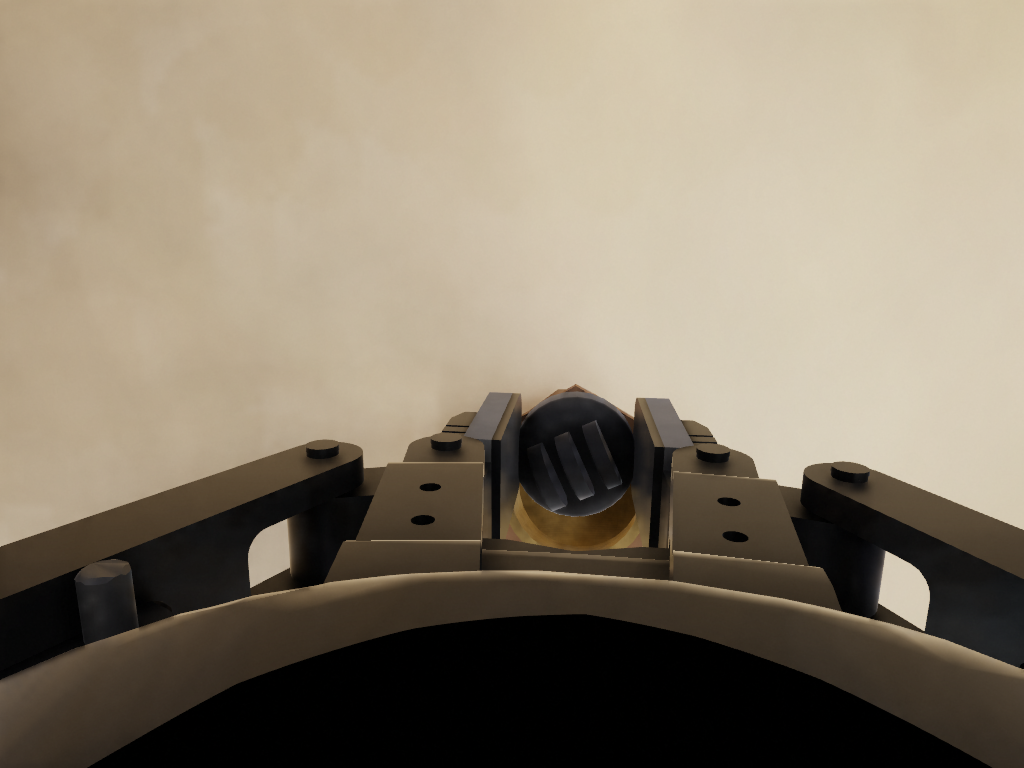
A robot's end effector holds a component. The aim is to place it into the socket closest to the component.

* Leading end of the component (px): [575, 448]
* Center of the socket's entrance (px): [574, 489]
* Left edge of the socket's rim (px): [509, 488]
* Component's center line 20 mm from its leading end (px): [574, 474]
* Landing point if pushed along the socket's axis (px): [576, 447]
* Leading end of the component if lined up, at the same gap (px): [573, 491]

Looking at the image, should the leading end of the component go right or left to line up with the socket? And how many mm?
Left, 0.5 mm

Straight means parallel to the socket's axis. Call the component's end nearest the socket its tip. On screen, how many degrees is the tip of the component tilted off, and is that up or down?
12°, up

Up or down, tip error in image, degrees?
Up 12°

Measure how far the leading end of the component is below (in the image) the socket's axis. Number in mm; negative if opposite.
-9.8

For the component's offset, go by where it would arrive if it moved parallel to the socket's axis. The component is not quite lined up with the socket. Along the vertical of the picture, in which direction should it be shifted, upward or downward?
Downward
